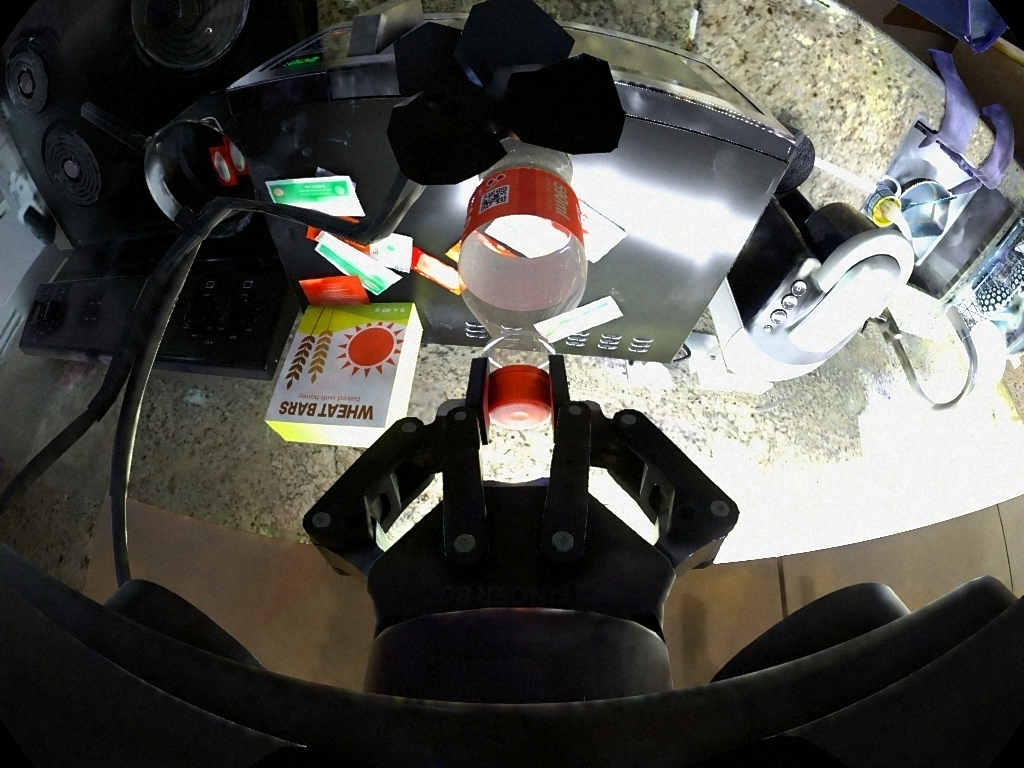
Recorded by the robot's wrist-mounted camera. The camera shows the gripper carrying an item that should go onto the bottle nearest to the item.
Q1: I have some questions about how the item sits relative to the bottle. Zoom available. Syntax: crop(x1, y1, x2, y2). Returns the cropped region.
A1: crop(470, 310, 620, 460)
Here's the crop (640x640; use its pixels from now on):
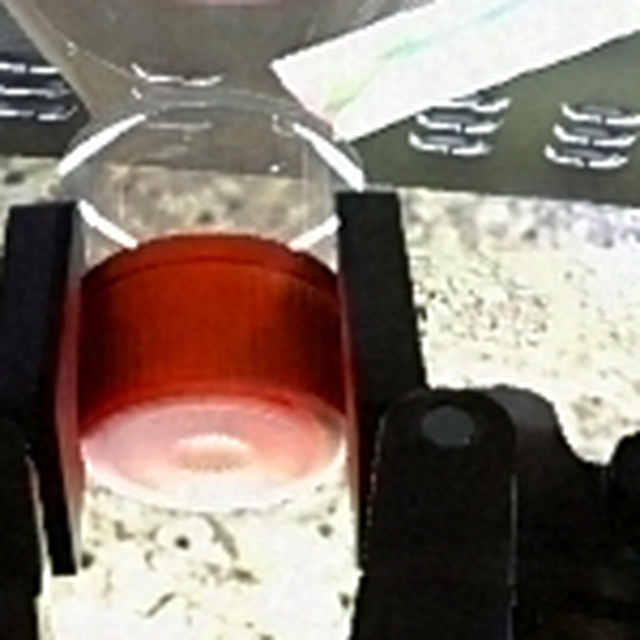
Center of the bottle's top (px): (211, 196)
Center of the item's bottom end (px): (211, 310)
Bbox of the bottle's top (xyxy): [59, 100, 364, 279]
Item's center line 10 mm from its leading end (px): (211, 393)
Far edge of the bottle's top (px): (209, 280)
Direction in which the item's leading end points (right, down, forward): [0.01, -0.85, 0.52]
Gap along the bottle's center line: 12.7 mm
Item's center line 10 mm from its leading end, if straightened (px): (209, 392)
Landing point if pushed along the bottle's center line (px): (213, 212)
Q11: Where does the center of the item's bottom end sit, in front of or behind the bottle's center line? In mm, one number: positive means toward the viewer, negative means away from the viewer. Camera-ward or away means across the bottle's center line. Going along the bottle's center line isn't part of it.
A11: -3.0
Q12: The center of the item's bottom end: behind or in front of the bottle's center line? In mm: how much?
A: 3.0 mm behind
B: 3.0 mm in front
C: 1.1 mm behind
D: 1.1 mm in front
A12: A
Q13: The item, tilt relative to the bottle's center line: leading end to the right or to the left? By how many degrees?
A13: 1° left
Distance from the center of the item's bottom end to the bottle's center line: 3.0 mm
